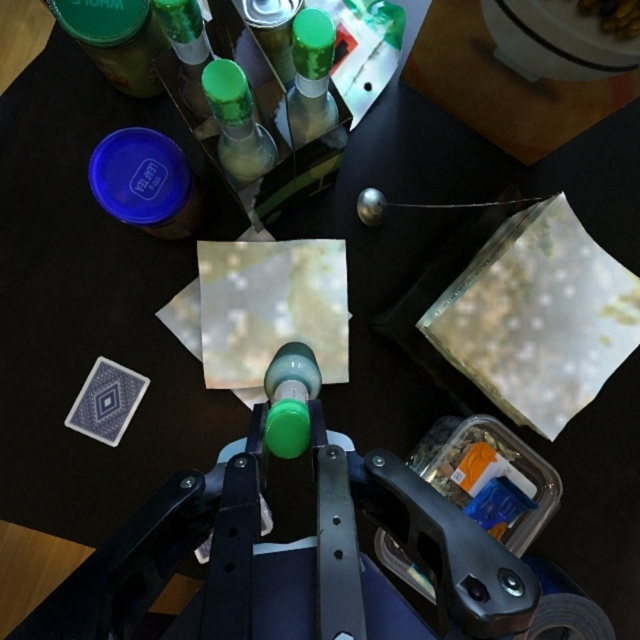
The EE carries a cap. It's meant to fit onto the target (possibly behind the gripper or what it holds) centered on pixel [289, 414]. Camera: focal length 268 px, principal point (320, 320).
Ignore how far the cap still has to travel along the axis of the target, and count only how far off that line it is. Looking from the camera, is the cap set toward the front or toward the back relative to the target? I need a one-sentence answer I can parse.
It is set toward the back.
